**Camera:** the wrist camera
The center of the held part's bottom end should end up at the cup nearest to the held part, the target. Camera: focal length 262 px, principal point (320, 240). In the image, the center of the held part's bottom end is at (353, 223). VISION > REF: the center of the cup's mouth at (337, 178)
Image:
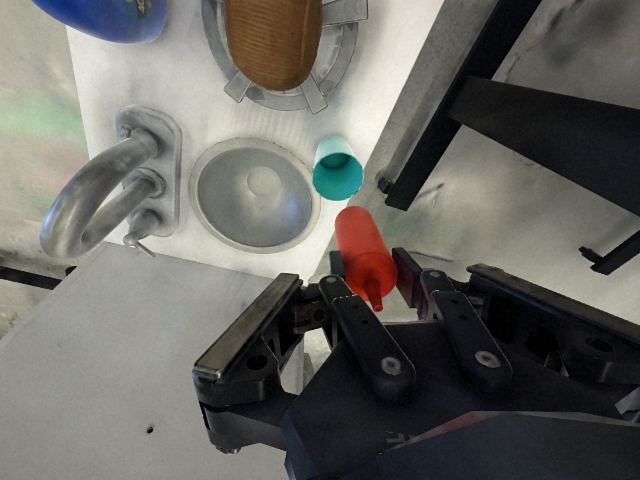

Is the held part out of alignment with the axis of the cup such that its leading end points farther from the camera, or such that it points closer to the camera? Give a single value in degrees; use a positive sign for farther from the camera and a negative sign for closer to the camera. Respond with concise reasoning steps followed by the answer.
If it were straight, the held part would be seen about 35° from end-on
It's seen about 24° from end-on
Its back end leans 35 - 24 = 11° closer to the camera, so its leading end points farther from the camera
Answer: 11

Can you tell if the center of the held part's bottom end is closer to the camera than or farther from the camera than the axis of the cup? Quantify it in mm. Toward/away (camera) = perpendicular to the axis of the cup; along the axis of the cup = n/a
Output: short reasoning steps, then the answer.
Leading end at (353, 223), cup at (337, 178)
Gap along the axis ≈ 34.5 mm
Pushed straight in, it lands at (349, 204)
Its miss has a component of 27.9 px farther from the camera
Scale that way ≈ 0.93 px/mm
Offset = 27.9 / 0.93 = 30.0 mm
Answer: farther, 30.0 mm
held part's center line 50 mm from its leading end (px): (361, 250)
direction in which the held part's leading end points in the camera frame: [0.00, -0.45, 0.89]
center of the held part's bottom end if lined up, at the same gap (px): (340, 195)
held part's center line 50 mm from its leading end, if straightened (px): (361, 260)
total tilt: 11°
